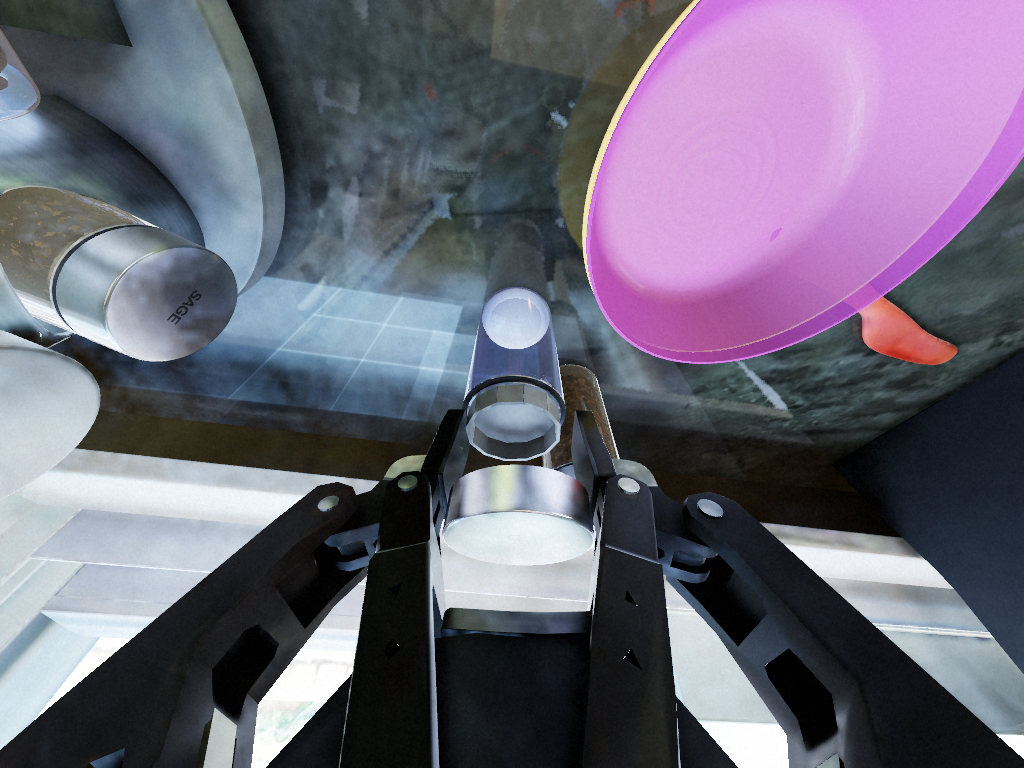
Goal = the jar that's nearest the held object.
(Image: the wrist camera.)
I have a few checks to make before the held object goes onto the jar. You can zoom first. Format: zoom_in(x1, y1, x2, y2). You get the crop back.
zoom_in(370, 340, 650, 620)
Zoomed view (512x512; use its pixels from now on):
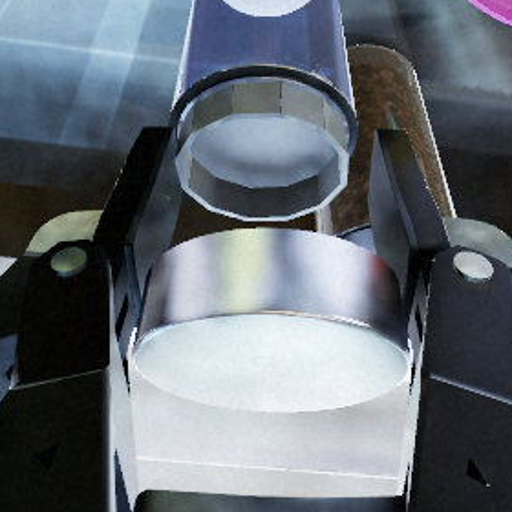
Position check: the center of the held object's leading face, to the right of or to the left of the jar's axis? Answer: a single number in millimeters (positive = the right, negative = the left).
2.2
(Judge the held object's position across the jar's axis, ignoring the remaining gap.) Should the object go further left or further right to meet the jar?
left
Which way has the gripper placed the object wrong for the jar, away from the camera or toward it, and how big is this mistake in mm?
Toward the camera, 3.0 mm.
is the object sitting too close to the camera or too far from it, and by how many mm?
too close to the camera, 3.0 mm
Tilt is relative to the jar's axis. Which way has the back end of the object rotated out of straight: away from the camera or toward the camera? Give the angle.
Away from the camera, 1.7°
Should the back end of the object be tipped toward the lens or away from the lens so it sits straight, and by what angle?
Toward the lens, 1.7°
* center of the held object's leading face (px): (271,294)
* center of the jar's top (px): (262,172)
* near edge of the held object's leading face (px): (273,227)
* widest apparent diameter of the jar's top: 173 px
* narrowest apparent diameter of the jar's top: 109 px
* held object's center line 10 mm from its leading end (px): (270,355)
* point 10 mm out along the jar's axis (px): (261,212)
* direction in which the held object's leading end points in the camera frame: [0.03, -0.69, 0.72]
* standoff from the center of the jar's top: 28.5 mm
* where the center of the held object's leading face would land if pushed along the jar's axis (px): (272,164)
